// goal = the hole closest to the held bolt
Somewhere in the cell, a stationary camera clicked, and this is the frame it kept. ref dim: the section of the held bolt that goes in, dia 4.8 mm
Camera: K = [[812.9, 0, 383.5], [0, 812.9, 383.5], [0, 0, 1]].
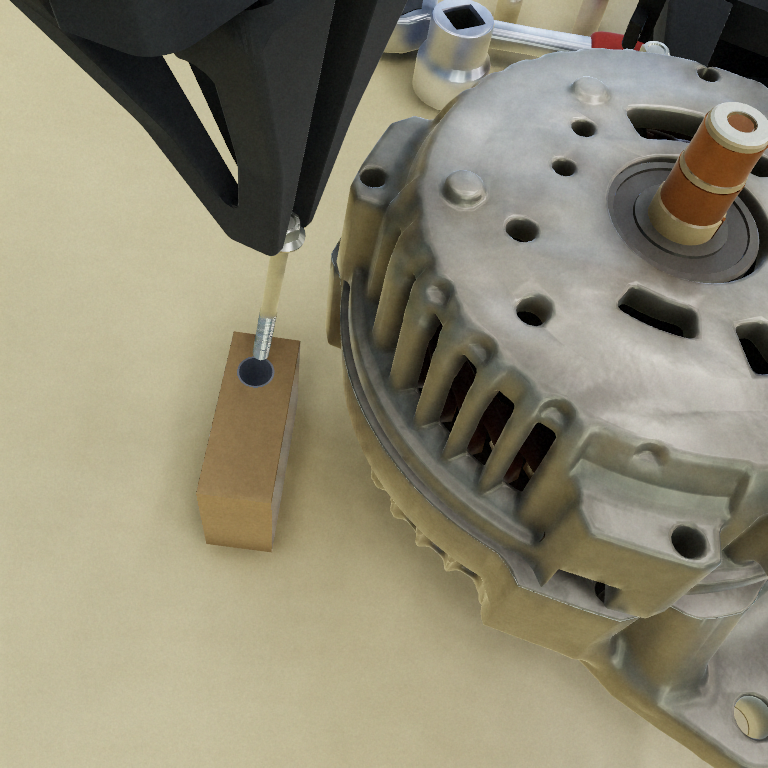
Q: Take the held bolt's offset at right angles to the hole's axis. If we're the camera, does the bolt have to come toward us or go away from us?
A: toward us
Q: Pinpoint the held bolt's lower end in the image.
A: [260, 354]
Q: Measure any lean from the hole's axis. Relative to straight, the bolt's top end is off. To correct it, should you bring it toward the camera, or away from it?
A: away
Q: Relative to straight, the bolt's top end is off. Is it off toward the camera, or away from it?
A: toward
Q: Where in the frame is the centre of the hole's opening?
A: [255, 371]
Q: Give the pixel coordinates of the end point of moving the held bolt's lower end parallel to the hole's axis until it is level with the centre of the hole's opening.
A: [260, 356]
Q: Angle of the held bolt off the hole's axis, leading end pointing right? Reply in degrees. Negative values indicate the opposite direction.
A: -6
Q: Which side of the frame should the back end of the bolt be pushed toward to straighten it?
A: Left
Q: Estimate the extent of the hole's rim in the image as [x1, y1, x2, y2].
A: [238, 357, 272, 386]
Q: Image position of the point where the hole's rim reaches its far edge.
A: [255, 357]
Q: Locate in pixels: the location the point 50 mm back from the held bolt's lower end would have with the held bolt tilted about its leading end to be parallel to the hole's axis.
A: [257, 243]
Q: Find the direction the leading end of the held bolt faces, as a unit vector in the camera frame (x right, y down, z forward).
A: [-0.22, 0.45, 0.87]
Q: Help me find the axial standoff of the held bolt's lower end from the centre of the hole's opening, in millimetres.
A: 1.4 mm
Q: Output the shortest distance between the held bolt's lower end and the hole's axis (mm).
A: 5.4 mm
